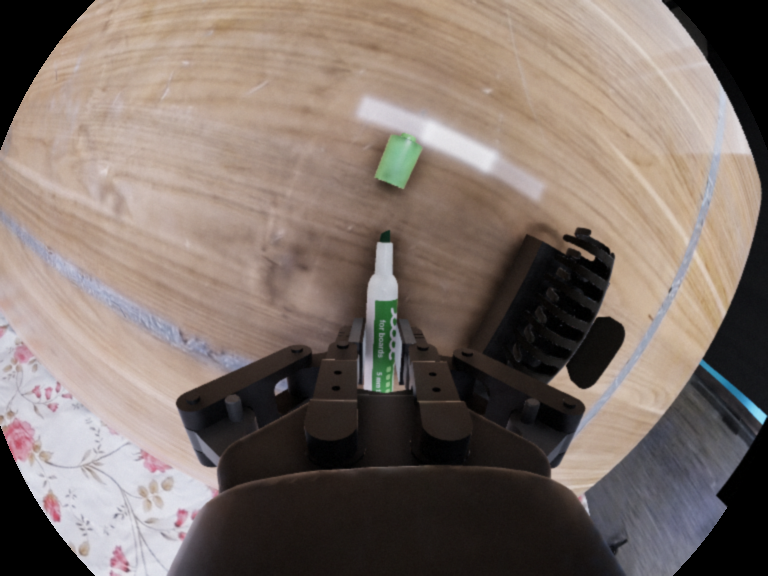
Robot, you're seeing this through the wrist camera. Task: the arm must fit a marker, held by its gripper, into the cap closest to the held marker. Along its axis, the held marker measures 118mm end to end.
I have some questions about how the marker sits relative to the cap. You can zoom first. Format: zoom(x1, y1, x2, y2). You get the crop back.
zoom(330, 160, 460, 290)
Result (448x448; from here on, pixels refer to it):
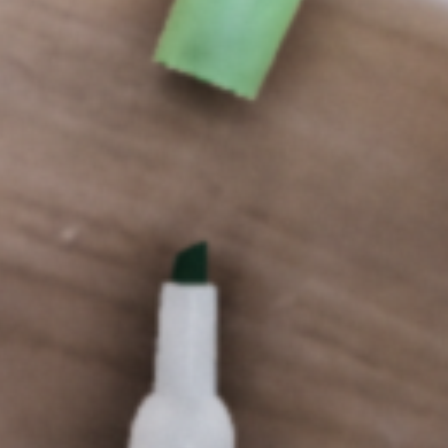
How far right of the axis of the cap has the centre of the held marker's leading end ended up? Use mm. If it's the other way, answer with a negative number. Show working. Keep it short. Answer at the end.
Leading end at [196, 240], cap at [203, 79]
Gap along the axis ≈ 22.3 mm
Pushed straight in, it lands at [255, 101]
Its miss has a component of 56.4 px right
Scale that way ≈ 6.98 px/mm
Offset = 56.4 / 6.98 = 8.1 mm
Answer: 8.1
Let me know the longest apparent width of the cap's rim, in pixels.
66 px
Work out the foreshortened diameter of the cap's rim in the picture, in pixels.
1 px
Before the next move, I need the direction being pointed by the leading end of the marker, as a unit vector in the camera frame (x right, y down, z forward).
[0.04, -0.97, -0.23]
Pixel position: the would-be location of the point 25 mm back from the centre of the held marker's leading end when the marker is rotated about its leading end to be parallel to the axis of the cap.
[135, 390]
